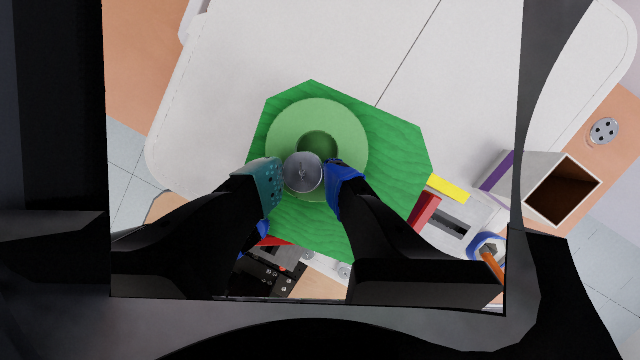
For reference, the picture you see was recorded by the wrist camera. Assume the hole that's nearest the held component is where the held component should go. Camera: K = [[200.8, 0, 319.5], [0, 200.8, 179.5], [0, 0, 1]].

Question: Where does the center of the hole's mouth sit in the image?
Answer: (316, 152)
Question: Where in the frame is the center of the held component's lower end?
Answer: (304, 169)
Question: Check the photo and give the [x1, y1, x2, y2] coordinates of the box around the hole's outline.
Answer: [294, 129, 338, 174]
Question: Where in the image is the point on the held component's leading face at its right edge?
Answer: (323, 169)
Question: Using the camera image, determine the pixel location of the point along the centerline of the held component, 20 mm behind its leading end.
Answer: (301, 174)
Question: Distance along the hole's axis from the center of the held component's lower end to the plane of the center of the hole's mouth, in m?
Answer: Can't tell exactly when looking along the axis: probably 0.000 to 0.014 m. A look from the side would help.
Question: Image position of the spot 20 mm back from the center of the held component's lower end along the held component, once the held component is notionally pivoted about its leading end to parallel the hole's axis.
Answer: (301, 175)
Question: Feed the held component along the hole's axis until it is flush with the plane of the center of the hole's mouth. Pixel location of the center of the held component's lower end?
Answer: (305, 169)
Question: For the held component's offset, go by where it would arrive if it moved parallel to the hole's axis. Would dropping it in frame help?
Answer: No
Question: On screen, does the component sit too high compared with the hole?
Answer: No
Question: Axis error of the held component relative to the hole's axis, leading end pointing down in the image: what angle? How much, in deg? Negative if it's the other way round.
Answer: 1
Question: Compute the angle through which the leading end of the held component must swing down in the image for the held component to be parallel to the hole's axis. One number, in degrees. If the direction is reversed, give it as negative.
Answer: -1
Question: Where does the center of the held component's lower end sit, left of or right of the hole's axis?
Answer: Left
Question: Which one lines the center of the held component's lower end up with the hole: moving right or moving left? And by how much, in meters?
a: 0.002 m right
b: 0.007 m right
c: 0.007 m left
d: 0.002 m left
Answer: b
